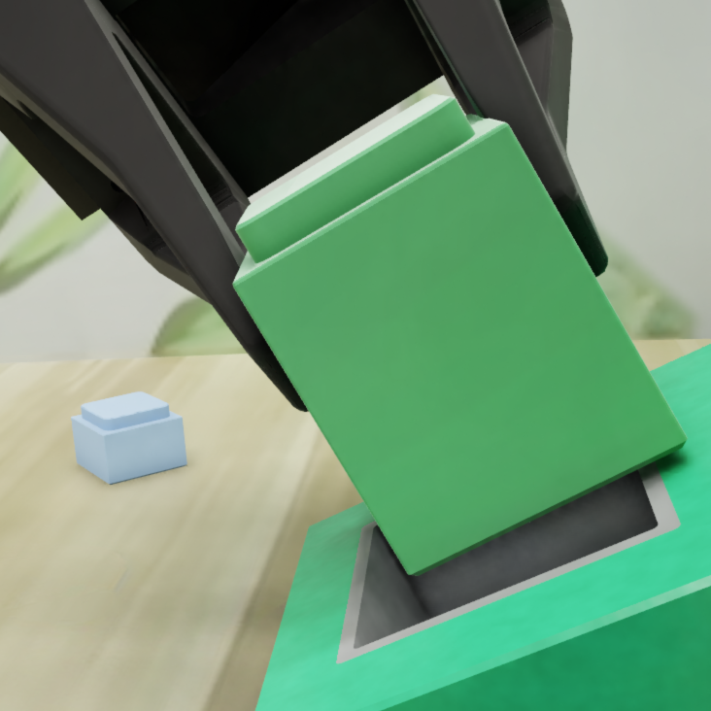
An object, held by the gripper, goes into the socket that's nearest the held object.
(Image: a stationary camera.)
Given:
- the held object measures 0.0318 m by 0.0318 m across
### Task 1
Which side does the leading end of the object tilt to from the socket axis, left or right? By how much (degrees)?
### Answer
0.6 deg right
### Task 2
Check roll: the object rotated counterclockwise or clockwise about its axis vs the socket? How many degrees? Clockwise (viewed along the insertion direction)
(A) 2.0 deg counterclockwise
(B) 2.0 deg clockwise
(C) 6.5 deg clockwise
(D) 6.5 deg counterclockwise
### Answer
D
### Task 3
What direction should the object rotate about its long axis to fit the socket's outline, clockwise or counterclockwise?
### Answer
clockwise
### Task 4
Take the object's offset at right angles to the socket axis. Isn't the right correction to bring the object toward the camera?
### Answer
Yes
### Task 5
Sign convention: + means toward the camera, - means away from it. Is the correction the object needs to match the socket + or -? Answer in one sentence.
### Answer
The correction is +.
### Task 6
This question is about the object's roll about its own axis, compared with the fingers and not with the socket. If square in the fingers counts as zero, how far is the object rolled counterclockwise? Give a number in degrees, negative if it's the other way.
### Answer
+0.5
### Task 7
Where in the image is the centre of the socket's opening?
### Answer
[494, 526]
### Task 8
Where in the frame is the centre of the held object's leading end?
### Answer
[524, 470]
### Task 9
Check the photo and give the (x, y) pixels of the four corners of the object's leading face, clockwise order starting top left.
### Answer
[395, 488], [620, 373], [692, 446], [411, 582]
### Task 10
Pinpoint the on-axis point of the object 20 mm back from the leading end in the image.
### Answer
[439, 327]
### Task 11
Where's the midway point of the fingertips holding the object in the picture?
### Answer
[431, 315]
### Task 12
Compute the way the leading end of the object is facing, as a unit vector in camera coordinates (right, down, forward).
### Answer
[0.53, 0.84, 0.10]
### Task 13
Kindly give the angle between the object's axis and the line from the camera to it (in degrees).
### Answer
70.3
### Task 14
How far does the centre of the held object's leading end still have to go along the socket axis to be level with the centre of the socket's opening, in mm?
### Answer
1.5 mm
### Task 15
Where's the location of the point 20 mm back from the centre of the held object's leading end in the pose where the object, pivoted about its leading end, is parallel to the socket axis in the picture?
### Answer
[441, 326]
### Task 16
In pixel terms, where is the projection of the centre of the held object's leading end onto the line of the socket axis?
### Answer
[487, 515]
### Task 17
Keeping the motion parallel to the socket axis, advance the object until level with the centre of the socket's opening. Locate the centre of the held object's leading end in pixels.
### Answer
[530, 480]
